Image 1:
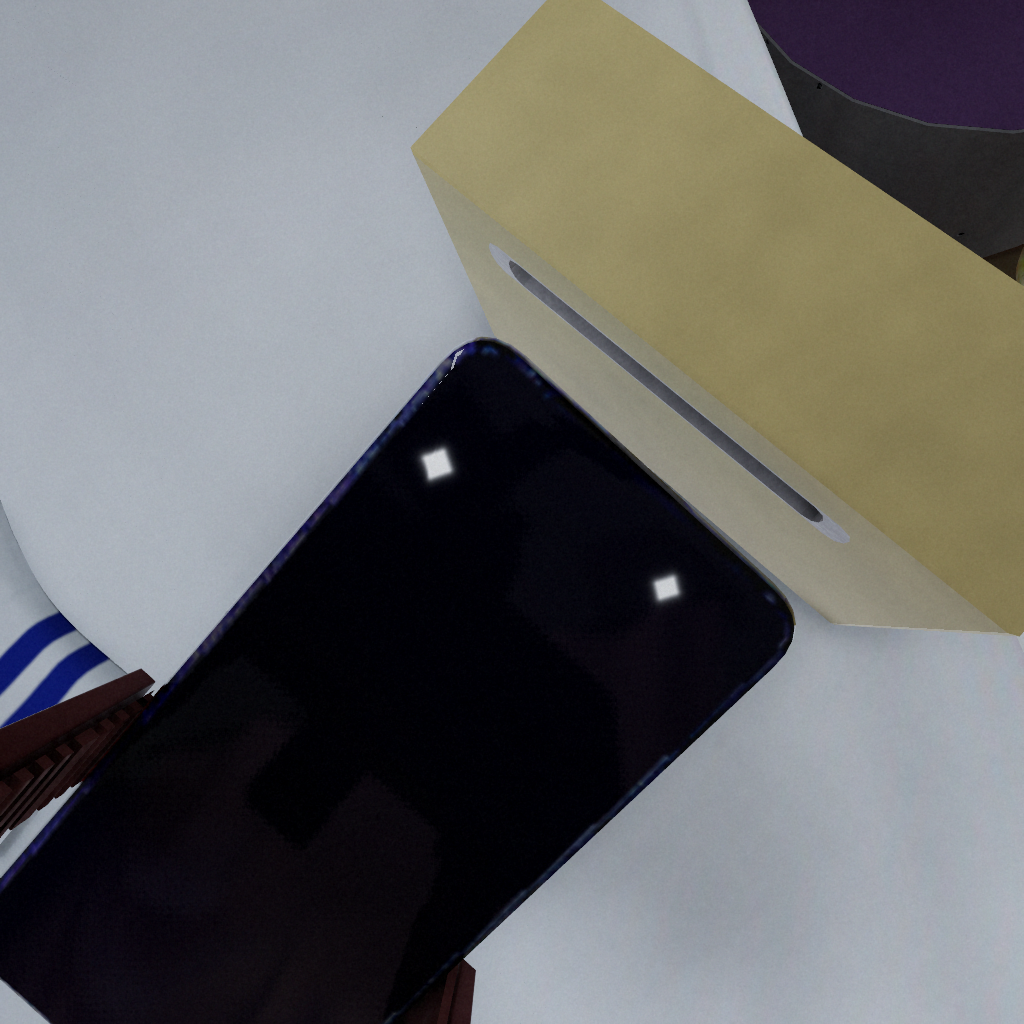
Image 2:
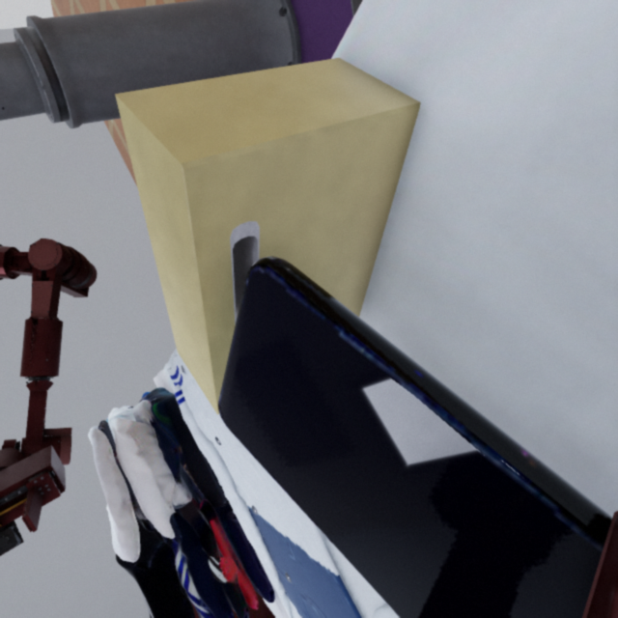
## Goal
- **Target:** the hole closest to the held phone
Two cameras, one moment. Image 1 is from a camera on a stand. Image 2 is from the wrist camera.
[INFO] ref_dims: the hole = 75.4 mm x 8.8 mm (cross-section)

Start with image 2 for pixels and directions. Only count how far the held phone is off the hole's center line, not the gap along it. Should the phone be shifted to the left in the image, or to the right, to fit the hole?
It should be shifted to the right.

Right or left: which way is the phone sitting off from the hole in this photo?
left

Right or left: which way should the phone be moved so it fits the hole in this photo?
right

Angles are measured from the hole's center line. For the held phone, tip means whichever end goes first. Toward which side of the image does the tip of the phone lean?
Left

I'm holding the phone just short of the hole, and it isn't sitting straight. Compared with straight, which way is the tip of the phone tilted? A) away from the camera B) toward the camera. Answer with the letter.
B

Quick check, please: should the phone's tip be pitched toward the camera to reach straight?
No

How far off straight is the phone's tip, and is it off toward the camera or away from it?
5°, toward the camera

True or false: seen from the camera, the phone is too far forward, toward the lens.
True

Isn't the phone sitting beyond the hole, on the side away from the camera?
No

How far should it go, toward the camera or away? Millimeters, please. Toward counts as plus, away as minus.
-15.0 mm

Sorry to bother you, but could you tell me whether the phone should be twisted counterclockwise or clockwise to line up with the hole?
Counterclockwise
